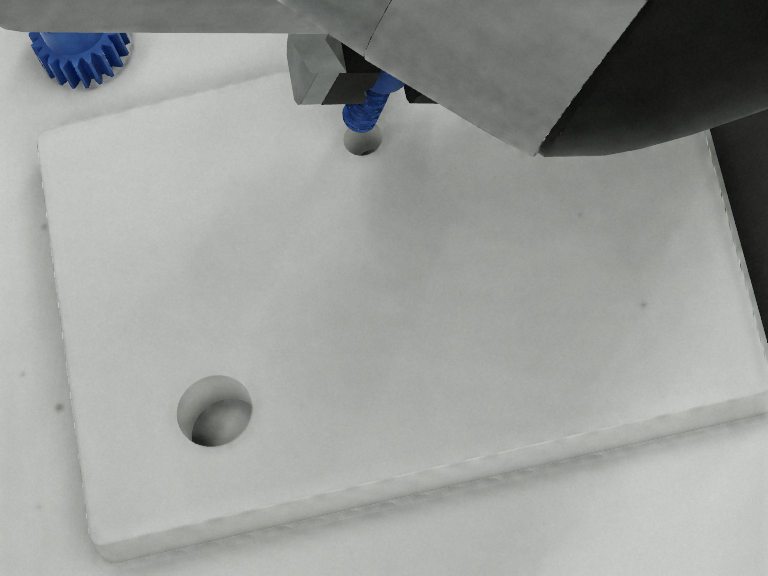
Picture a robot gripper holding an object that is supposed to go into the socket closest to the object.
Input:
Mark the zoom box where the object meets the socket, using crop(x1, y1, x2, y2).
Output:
crop(310, 60, 440, 190)
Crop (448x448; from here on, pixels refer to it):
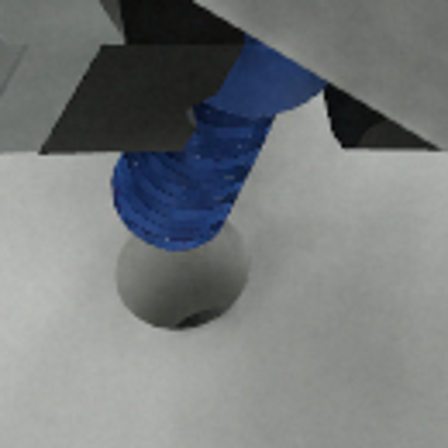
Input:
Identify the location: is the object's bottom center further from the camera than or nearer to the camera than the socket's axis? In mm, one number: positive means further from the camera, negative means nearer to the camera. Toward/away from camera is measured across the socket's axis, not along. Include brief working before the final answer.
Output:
Bottom at (168, 197), socket at (181, 268)
Gap along the axis ≈ 6.7 mm
Pushed straight in, it lands at (186, 245)
Its miss has a component of 19.2 px further from the camera
Scale that way ≈ 13.05 px/mm
Offset = 19.2 / 13.05 = 1.5 mm
Answer: 1.5
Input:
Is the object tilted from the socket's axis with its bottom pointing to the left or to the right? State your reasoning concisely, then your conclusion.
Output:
Bottom at (168, 197)
10 mm back along its center line: (203, 118)
If it were straight, that would be at (141, 123)
The difference has a component of 59.4 px to the right
At about 15.45 px/mm, that's 59.4 / 15.45 = 3.8 mm
Its tail end leans asin(3.8 / 10) = 22° that way, so its bottom points to the left
Answer: left
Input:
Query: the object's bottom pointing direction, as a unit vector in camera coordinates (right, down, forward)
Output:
[-0.23, 0.45, 0.86]
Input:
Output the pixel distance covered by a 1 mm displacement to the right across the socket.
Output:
15.1
